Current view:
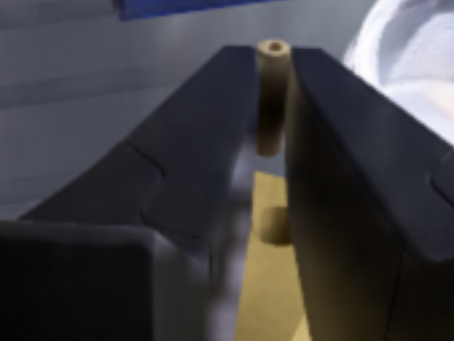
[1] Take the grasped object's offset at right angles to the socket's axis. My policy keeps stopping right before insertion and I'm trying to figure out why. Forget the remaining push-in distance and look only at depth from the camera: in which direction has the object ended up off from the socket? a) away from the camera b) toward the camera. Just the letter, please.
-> b
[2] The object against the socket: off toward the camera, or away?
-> toward the camera
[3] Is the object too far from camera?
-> No
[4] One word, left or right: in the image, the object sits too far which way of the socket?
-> left
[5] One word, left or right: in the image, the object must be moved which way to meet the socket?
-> right
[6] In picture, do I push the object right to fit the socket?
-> Yes
